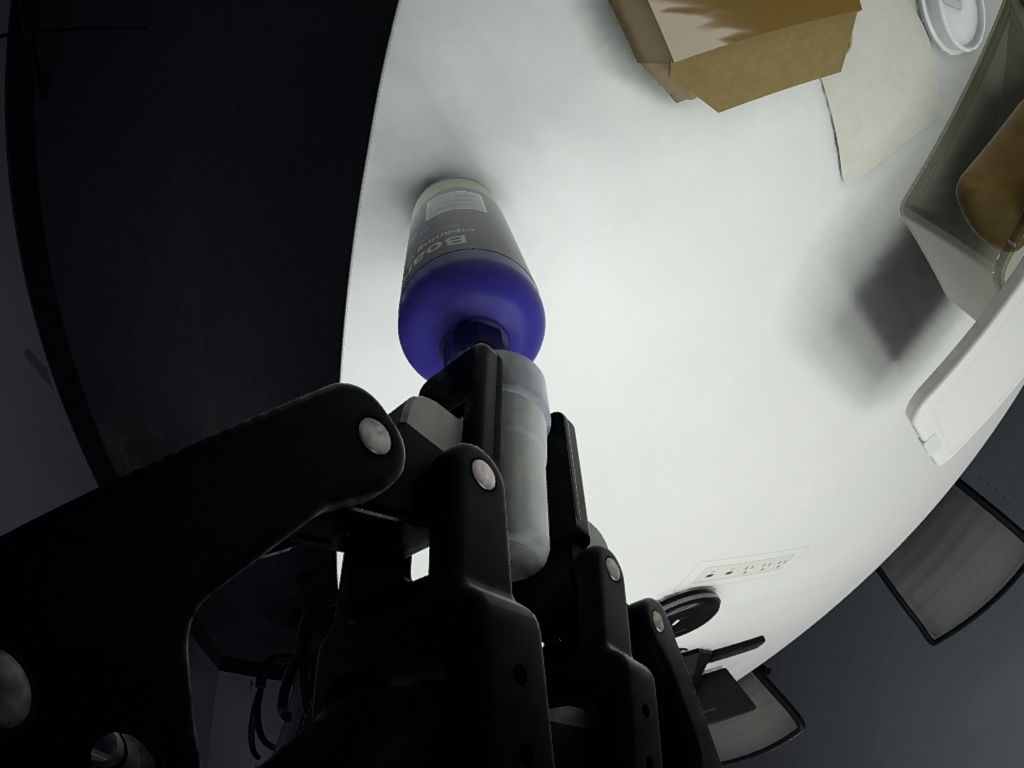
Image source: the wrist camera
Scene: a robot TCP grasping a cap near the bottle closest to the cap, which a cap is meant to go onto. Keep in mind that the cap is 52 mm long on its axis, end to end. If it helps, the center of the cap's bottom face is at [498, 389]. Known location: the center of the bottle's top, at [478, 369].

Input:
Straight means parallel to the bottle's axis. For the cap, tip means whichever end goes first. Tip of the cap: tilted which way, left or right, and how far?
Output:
7.2° to the right
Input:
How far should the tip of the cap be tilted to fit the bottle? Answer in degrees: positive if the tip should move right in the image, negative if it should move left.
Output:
-7.2°
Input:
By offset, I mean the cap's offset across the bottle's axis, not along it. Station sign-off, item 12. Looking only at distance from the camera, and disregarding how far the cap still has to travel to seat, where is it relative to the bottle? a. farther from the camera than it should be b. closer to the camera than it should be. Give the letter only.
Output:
b
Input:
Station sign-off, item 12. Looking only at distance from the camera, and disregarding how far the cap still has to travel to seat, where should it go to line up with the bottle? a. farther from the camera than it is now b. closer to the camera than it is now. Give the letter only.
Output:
a
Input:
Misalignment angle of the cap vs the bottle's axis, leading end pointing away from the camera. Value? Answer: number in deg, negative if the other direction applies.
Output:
1.5
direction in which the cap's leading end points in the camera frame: [-0.02, -0.59, 0.80]
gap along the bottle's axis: 0.0155 m
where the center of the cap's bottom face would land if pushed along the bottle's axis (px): [491, 356]
